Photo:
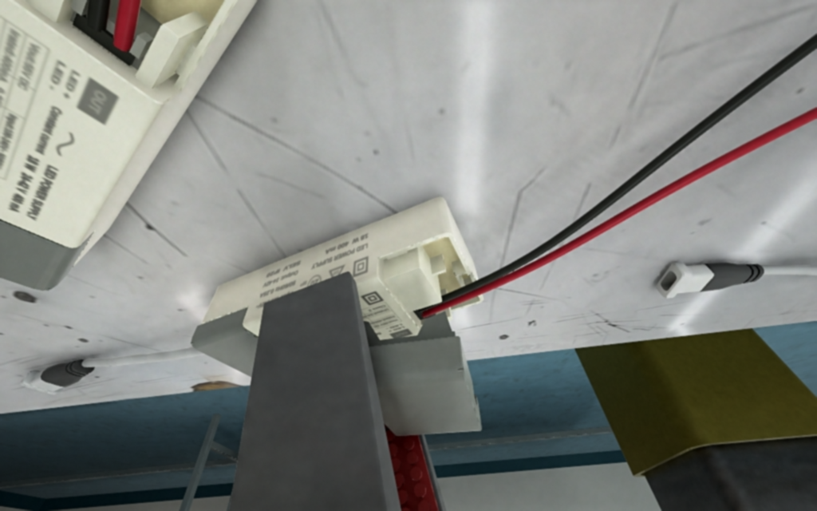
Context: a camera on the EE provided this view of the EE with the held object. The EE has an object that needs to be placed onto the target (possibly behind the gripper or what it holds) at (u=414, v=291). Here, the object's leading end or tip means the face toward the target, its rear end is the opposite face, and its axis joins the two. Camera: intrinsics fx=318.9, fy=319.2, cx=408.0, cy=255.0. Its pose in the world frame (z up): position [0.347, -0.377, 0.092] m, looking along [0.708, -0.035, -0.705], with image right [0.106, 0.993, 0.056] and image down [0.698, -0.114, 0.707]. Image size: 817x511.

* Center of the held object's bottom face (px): (418, 349)
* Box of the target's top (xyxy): [382, 267, 443, 312]
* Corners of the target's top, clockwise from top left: (382, 280), (419, 267), (443, 301), (409, 312)
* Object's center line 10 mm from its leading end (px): (418, 384)
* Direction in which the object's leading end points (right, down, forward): [0.01, -0.71, 0.70]
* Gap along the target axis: 20.4 mm
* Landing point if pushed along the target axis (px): (413, 292)
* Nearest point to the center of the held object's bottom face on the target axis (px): (419, 348)
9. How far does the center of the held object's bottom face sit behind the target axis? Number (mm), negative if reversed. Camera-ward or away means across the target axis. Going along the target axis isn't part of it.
+0.6
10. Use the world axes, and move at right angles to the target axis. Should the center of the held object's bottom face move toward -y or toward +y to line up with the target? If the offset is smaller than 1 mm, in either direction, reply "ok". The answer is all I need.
ok
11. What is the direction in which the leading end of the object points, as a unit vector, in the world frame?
[0.00, 0.07, -1.00]
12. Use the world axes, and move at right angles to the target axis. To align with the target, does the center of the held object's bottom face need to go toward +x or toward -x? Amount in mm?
0.5 mm -x
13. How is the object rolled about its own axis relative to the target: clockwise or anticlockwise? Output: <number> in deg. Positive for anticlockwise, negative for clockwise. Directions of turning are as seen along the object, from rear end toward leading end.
-11
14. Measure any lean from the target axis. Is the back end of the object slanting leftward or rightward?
It slants leftward.
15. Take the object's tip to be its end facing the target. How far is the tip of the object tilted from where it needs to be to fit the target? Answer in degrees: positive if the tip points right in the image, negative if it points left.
+4°
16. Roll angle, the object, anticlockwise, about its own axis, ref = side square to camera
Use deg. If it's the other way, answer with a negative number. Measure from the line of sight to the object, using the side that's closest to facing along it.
+13
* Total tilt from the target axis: 4°
